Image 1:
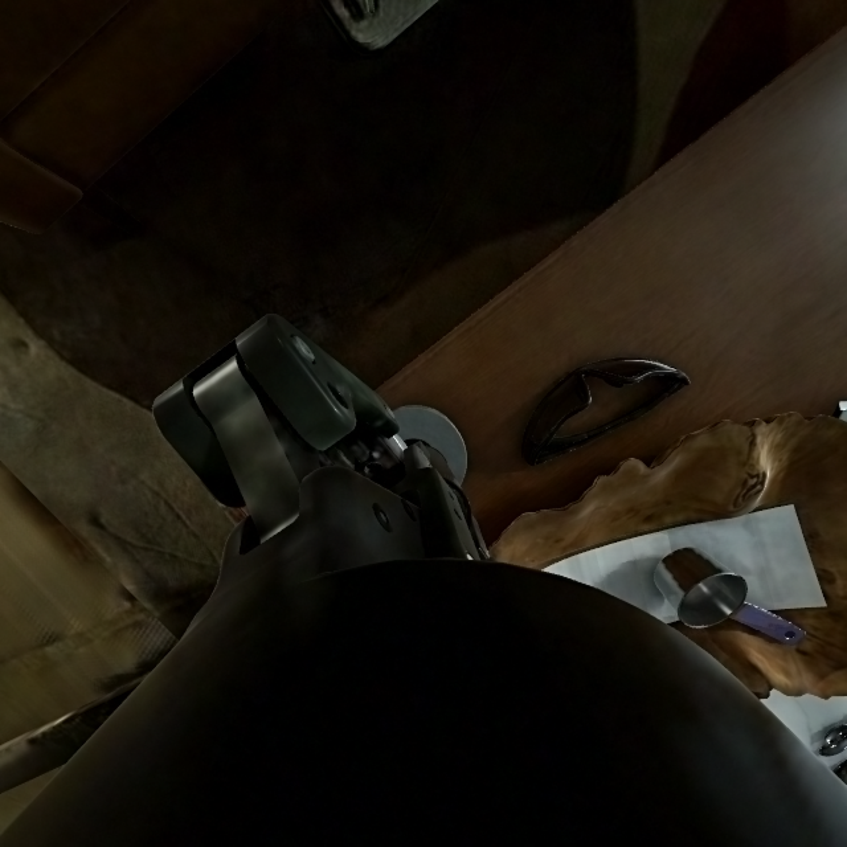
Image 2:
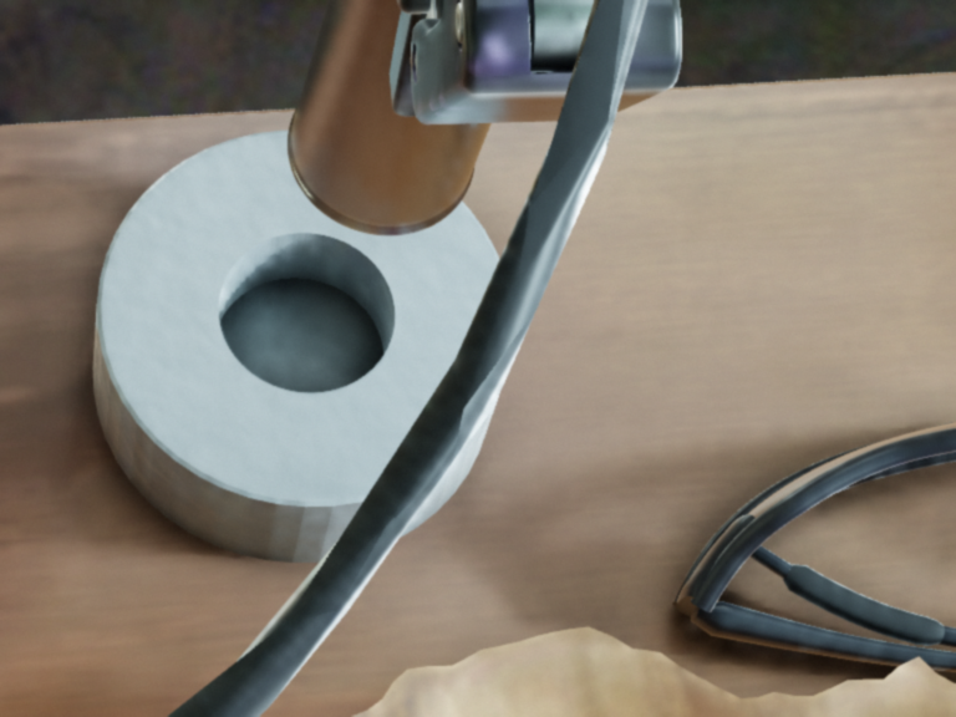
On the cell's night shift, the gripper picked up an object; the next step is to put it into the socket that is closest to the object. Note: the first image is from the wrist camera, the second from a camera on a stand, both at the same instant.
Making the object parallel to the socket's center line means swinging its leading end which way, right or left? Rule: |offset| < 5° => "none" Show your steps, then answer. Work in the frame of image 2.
Leading end at [380, 152]
10 mm back along its center line: [390, 124]
If it were straight, that would be at [387, 124]
The difference has a component of 3.1 px right
At about 5.87 px/mm, that's 3.1 / 5.87 = 0.5 mm
Its tail end leans asin(0.5 / 10) = 3° that way, so its leading end points left
Answer: none
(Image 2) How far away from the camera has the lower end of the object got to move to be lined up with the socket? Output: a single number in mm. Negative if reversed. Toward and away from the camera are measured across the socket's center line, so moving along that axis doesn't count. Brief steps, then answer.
Image 2: leading end at [380, 152], socket at [307, 312]
Image 1: leading end at [420, 472], socket at [413, 461]
Let g be the gap along the axis, d the offset away from image 2's camera, and s the offset to the right in image 2
s ≈ 7.0 mm
In image 2 it looks 29.7 mm out along the axis: 0.44 g + 0.9 d - 0.01 s = 29.7
In image 1 it looks 6.2 mm out along the axis: 0.21 g - 0.88 d - 0.43 s = 6.2
Solving: g = 59.9 mm, d = 3.8 mm
Answer: -3.8
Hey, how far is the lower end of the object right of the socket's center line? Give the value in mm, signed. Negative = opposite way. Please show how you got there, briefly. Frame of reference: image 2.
Leading end at [380, 152], socket at [307, 312]
Gap along the axis ≈ 59.9 mm
Pushed straight in, it lands at [346, 302]
Its miss has a component of 36.9 px right
Scale that way ≈ 5.28 px/mm
Offset = 36.9 / 5.28 = 7.0 mm
Answer: 7.0
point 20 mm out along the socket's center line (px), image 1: [413, 467]
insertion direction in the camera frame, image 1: [0.00, -0.11, 0.99]
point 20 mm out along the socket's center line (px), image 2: [316, 265]
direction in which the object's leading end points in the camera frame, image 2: [-0.19, 0.42, 0.89]
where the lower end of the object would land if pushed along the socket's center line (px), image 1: [420, 453]
